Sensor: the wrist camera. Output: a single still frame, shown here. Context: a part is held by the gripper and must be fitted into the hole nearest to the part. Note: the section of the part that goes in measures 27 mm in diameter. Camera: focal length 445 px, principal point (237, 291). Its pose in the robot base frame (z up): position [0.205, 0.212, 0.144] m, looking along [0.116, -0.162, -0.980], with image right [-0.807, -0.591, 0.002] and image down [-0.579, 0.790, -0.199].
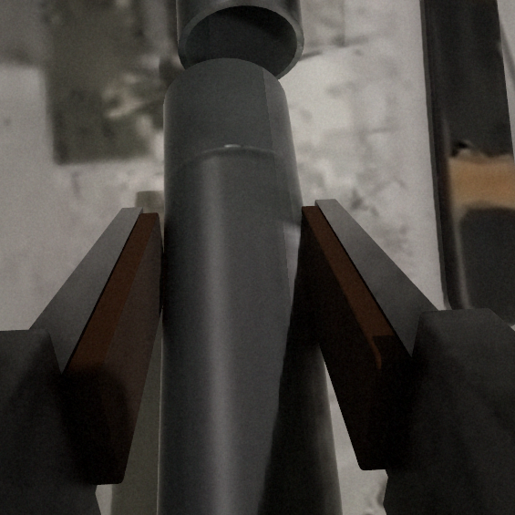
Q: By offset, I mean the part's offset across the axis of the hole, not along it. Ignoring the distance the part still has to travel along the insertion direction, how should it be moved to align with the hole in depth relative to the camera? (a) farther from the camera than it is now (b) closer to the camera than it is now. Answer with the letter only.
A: a
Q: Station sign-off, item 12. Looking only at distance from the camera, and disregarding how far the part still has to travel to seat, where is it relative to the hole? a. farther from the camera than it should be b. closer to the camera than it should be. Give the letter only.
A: b
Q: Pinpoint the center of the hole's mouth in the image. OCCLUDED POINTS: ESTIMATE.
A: (240, 49)
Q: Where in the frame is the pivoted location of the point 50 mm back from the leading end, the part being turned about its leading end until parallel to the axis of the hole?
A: (239, 341)
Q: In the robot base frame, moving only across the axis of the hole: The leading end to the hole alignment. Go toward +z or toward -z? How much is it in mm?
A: -z, 14.8 mm
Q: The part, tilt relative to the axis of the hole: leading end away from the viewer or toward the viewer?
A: Away
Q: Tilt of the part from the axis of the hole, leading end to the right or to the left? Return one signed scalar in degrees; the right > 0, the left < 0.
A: 1
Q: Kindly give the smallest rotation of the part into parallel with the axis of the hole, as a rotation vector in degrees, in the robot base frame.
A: [-10, -9, 1]
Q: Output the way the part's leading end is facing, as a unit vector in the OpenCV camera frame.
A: [-0.04, -0.91, 0.40]
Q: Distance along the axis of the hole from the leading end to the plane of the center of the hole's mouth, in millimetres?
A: 27.0 mm
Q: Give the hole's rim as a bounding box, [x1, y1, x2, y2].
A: [185, 3, 297, 84]
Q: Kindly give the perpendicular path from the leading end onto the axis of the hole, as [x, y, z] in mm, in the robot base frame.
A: [-3.7, -3.4, -14.8]
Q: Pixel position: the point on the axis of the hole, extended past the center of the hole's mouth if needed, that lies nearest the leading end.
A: (247, 145)
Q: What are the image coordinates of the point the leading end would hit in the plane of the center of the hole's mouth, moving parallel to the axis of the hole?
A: (219, 5)
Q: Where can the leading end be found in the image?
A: (225, 112)
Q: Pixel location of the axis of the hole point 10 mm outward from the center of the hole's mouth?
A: (243, 84)
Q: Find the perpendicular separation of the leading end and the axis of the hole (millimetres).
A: 15.6 mm
